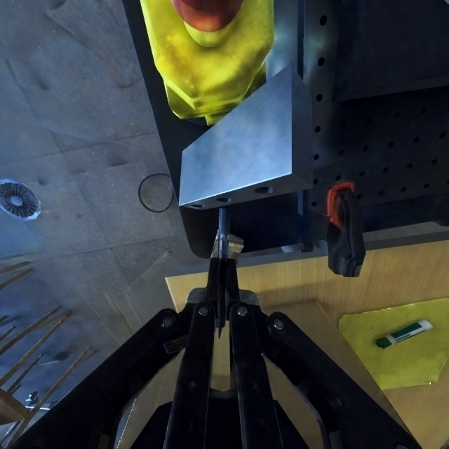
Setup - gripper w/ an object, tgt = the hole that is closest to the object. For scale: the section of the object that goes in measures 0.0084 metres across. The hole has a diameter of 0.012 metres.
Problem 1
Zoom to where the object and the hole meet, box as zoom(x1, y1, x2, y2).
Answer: zoom(180, 150, 280, 250)
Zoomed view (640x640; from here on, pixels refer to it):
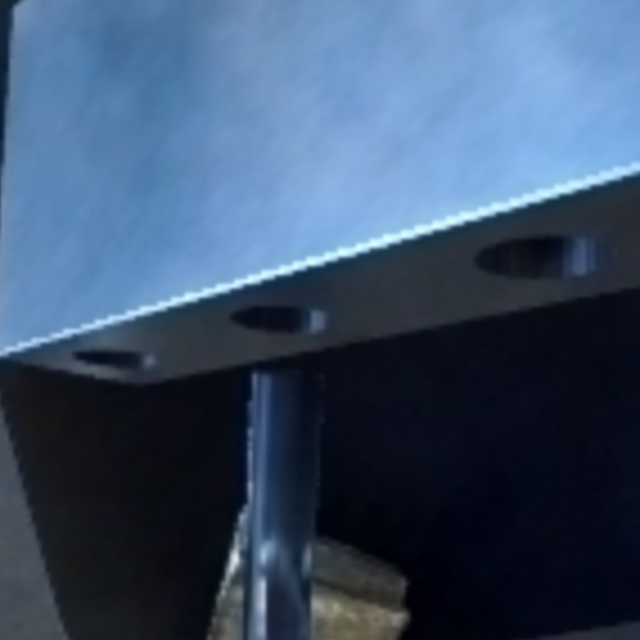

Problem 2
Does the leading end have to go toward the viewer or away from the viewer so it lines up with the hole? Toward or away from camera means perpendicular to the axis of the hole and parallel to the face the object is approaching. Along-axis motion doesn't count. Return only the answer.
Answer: Toward

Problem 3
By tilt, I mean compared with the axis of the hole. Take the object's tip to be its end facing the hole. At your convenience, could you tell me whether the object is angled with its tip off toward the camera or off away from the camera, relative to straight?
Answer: Toward

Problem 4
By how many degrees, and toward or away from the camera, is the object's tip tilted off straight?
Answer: 14 degrees, toward the camera.

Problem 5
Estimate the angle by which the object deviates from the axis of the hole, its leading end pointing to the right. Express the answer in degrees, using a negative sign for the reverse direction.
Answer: 0

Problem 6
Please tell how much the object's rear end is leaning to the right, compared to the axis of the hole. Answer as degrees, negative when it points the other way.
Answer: 0

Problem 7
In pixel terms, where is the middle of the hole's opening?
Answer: [283, 320]

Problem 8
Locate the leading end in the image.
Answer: [288, 372]

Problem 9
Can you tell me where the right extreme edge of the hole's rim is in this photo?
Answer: [336, 322]

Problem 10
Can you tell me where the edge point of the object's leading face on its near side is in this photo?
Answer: [288, 374]

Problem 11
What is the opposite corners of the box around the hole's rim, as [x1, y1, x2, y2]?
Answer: [229, 305, 336, 332]

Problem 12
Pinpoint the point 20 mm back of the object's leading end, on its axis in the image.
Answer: [280, 536]

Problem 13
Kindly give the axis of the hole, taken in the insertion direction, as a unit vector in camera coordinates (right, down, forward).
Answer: [0.04, -0.99, 0.09]

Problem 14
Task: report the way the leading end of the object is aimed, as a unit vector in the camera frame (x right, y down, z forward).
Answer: [0.05, -0.99, -0.14]

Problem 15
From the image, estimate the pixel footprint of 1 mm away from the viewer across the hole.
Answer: 2.2

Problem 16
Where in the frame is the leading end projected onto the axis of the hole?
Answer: [281, 358]

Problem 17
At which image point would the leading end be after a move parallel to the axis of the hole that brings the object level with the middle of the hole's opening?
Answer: [289, 336]
